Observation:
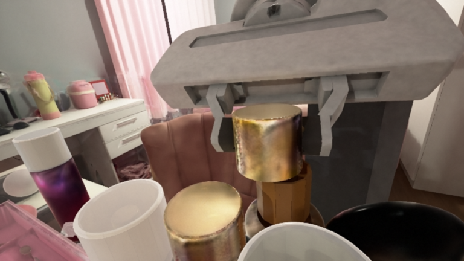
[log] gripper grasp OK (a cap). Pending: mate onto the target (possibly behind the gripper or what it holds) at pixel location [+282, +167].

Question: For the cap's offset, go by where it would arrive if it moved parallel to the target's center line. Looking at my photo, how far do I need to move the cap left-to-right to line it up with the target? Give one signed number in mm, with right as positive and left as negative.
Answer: +9 mm
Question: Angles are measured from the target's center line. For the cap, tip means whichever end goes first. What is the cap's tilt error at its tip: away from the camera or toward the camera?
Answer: The tip is off by 3° toward the camera.
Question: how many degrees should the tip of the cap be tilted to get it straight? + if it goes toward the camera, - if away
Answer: -3°
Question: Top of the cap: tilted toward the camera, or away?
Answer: Away
